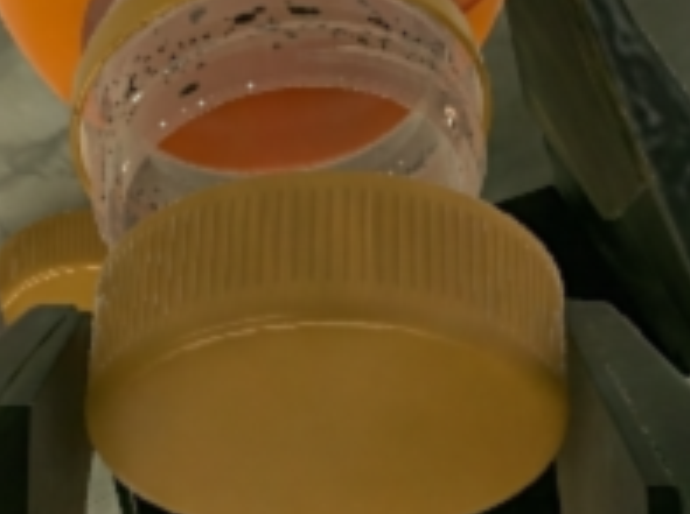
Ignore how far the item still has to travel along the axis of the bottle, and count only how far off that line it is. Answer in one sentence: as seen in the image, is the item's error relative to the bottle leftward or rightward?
Its error is rightward.
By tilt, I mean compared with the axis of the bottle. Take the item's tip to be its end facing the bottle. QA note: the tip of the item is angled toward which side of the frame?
Right
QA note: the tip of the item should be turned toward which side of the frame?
Left
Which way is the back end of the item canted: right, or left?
It's canted left.
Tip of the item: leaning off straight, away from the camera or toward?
Toward
